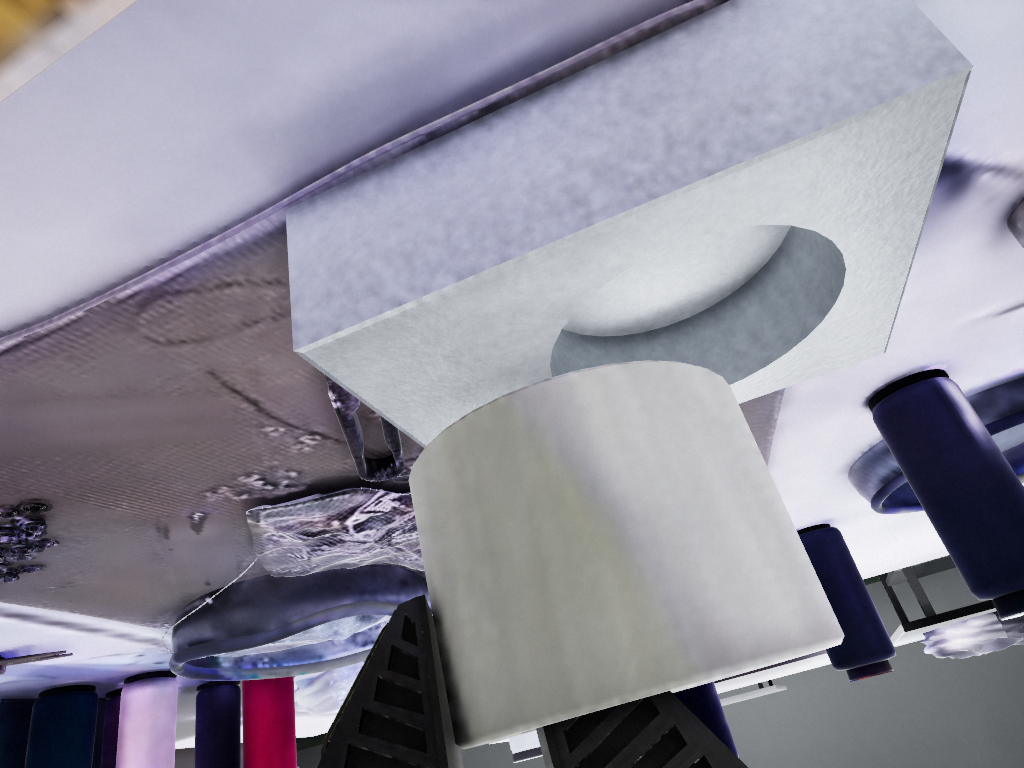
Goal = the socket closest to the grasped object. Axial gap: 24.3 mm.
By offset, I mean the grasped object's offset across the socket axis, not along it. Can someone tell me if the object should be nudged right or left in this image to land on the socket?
It should be nudged right.

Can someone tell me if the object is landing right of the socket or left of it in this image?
It's landing left of it.

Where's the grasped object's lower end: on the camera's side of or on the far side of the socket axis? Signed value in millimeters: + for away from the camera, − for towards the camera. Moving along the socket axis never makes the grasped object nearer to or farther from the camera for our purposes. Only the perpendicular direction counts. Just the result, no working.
-17.1

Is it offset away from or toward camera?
Toward
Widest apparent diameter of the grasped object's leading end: 333 px
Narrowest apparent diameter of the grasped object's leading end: 123 px
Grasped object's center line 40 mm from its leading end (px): (636, 660)
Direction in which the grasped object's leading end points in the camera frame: [-0.24, -0.85, 0.47]
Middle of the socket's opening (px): (694, 333)
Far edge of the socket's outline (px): (704, 395)
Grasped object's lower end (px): (570, 447)

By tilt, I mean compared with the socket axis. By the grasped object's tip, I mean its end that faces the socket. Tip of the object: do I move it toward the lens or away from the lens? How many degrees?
Away from the lens, 2.5°
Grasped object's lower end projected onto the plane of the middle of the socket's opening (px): (542, 347)
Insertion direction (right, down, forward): [-0.21, -0.84, 0.50]
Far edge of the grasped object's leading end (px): (601, 488)

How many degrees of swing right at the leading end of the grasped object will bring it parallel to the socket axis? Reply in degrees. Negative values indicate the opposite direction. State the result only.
0.8
